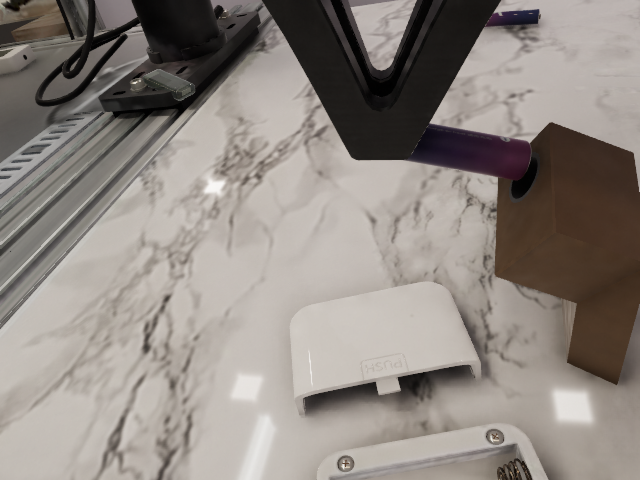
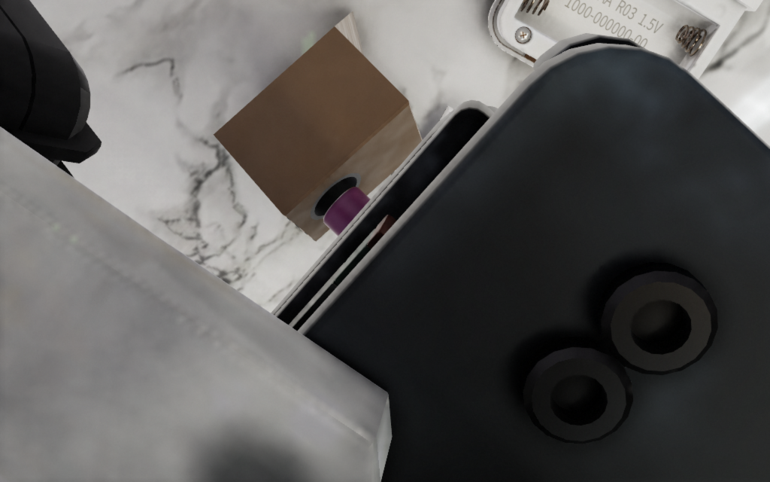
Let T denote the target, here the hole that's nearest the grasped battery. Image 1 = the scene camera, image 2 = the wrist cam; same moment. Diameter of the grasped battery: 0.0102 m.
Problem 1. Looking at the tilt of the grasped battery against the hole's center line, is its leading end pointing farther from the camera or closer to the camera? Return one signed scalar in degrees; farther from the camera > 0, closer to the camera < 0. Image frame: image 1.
-2.5
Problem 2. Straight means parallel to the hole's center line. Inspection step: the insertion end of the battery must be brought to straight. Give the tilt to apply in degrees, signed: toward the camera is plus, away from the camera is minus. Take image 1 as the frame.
-2.5°
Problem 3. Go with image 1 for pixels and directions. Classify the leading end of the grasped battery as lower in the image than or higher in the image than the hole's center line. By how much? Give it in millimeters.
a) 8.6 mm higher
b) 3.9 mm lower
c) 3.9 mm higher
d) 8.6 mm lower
c
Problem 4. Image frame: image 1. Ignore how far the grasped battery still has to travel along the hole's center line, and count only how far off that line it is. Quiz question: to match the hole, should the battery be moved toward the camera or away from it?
Away from it
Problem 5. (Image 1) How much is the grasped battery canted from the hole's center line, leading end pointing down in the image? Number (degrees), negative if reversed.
-9.2
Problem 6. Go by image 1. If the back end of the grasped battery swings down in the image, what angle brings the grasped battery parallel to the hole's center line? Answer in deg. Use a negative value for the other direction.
-9.2
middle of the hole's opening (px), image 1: (523, 177)
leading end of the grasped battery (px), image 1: (523, 161)
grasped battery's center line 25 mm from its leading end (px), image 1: (427, 143)
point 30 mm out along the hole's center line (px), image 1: (418, 139)
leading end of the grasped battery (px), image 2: (338, 202)
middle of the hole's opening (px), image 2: (335, 196)
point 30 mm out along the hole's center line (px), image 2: (428, 299)
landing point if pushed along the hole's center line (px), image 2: (328, 192)
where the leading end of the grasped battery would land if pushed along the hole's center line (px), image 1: (535, 165)
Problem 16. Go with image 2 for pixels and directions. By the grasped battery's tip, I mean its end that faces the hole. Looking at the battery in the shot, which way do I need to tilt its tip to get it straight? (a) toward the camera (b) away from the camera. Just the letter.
b
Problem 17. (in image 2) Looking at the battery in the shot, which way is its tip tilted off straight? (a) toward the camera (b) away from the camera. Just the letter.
a
